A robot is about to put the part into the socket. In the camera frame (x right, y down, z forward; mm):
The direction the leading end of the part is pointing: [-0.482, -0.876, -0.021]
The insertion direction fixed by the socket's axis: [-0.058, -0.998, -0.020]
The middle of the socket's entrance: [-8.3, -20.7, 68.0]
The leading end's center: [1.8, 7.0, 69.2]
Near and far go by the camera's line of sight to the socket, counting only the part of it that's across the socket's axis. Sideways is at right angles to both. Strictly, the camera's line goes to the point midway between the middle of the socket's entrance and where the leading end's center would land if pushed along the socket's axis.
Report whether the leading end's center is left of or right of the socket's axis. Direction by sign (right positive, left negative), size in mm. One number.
+8
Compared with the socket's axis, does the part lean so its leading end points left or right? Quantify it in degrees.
26° left
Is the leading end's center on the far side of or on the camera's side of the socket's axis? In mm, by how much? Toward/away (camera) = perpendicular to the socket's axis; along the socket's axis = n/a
0 mm
